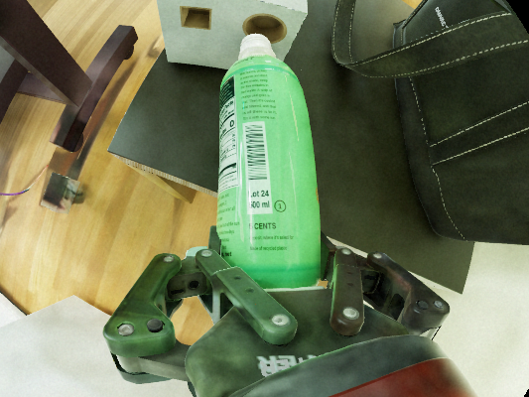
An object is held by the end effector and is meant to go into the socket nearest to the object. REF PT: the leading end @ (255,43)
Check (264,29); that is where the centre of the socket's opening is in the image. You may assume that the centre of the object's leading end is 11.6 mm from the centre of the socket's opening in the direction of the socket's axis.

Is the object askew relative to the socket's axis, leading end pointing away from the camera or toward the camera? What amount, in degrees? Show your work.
If it were straight, the object would be seen about 46° from end-on
It's seen about 41° from end-on
Its back end leans 46 - 41 = 5° toward the camera, so its leading end points away from the camera
So: Away, 5°
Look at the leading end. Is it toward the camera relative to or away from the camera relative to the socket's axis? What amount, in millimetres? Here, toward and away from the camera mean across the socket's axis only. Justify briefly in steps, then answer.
Leading end at (255,43), socket at (264,29)
Gap along the axis ≈ 11.6 mm
Pushed straight in, it lands at (256,35)
Its miss has a component of 6.9 px away from the camera
Scale that way ≈ 0.72 px/mm
Offset = 6.9 / 0.72 = 9.6 mm
So: Away, 9.6 mm
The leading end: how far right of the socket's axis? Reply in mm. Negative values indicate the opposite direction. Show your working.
Leading end at (255,43), socket at (264,29)
Gap along the axis ≈ 11.6 mm
Pushed straight in, it lands at (256,35)
Its miss has a component of 7.4 px left
Scale that way ≈ 1.09 px/mm
Offset = 7.4 / 1.09 = 6.8 mm
So: -6.8
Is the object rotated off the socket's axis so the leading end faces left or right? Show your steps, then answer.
Leading end at (255,43)
50 mm back along its center line: (259,82)
If it were straight, that would be at (249,84)
The difference has a component of 9.7 px right
At about 1.23 px/mm, that's 9.7 / 1.23 = 7.9 mm
Its back end leans asin(7.9 / 50) = 9° that way, so its leading end points left
So: Left
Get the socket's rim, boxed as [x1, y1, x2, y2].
[245, 15, 284, 42]
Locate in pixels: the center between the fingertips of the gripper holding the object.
(263,236)
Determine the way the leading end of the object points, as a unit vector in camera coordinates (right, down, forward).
[0.01, -0.98, 0.17]
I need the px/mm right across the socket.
1.1
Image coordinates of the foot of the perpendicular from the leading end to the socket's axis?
(263,37)
